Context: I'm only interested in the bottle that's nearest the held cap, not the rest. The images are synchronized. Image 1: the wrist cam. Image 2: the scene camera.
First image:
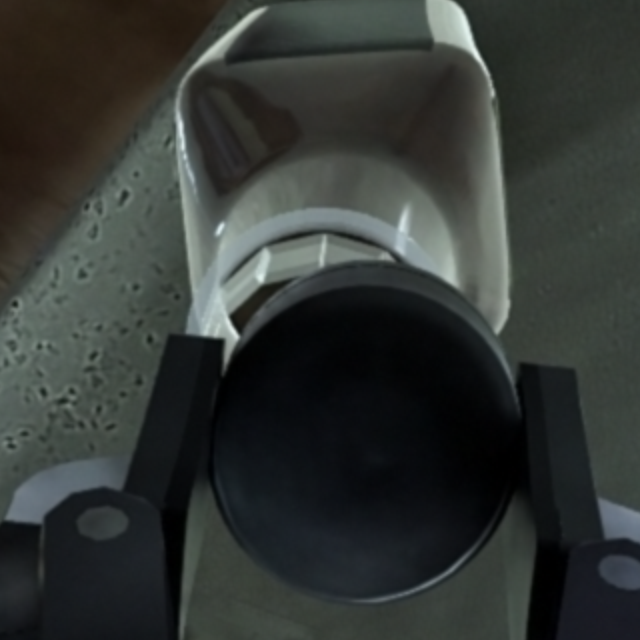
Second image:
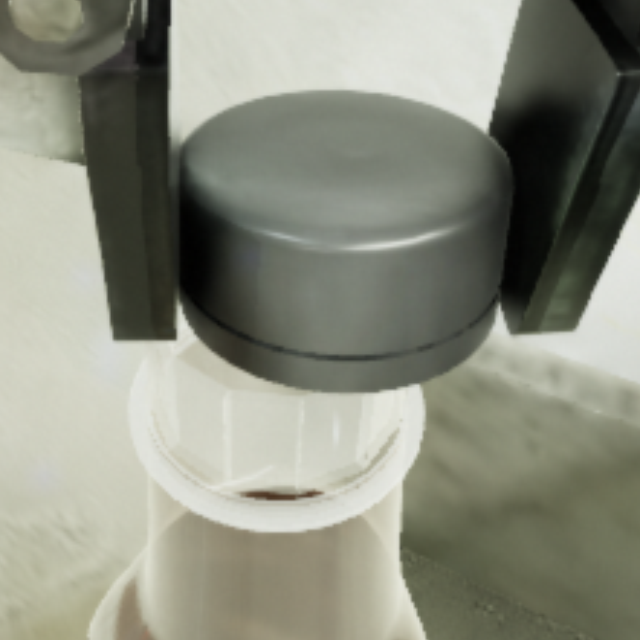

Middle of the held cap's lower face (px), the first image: (367, 407)
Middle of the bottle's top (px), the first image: (317, 385)
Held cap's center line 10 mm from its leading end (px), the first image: (366, 430)
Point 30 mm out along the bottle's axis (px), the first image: (303, 481)
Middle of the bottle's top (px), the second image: (280, 301)
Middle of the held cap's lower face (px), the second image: (336, 285)
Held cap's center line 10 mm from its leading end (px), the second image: (341, 212)
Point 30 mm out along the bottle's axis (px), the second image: (287, 79)
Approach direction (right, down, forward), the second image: [-0.03, 0.85, 0.52]
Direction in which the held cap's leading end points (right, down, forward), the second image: [-0.03, 0.90, 0.44]
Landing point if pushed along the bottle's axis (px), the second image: (335, 305)
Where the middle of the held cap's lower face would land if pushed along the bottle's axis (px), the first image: (367, 398)
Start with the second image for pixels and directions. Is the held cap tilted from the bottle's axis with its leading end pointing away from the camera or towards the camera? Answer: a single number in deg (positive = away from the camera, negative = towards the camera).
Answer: -5.4
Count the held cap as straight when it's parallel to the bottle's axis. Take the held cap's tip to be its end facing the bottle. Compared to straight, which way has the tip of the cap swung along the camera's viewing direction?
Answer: Toward the camera
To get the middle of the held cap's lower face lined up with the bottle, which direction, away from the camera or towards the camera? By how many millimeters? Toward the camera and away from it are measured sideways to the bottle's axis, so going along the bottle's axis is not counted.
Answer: 0.2 mm away
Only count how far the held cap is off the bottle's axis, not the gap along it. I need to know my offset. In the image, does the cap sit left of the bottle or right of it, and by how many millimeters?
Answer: Right of it, 6.8 mm
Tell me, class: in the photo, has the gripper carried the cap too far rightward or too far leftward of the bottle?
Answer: It has carried it too far rightward.
